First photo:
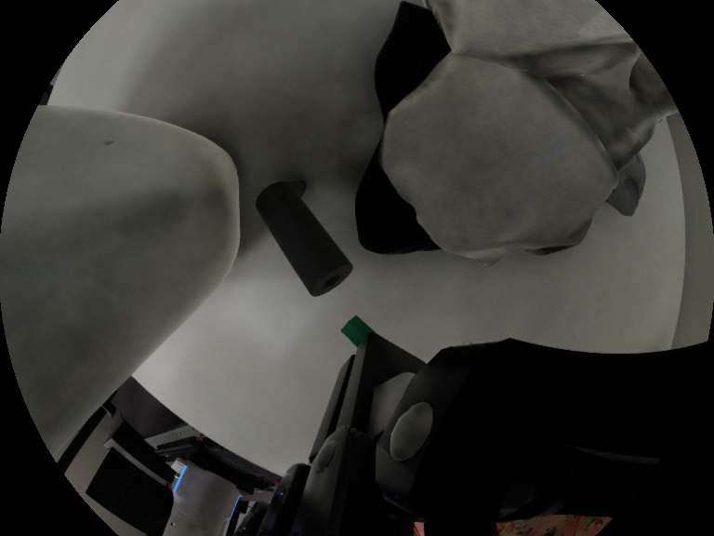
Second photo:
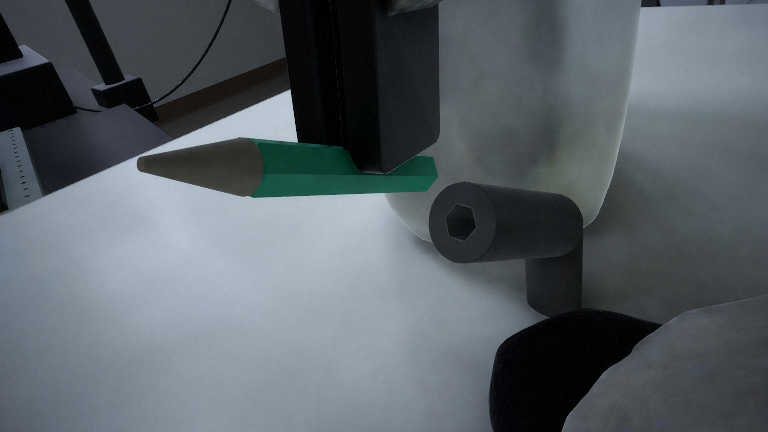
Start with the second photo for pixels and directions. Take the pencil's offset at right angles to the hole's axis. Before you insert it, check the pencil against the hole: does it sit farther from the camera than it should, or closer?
Closer

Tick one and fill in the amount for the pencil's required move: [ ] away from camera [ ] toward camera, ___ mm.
Away from camera, 1.7 mm

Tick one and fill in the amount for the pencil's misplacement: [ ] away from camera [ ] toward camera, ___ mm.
Toward camera, 1.7 mm

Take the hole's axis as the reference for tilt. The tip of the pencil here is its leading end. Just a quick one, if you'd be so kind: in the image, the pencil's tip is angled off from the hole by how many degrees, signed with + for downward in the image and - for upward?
-4°

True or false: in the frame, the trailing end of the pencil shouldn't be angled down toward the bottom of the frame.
True

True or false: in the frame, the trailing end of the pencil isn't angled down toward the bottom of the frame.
False

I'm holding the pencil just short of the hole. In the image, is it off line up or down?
up

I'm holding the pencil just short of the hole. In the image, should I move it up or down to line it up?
down

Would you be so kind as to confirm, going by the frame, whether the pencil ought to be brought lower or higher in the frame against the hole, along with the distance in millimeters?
Lower, 10.5 mm

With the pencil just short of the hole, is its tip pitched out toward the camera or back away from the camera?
Back away from the camera
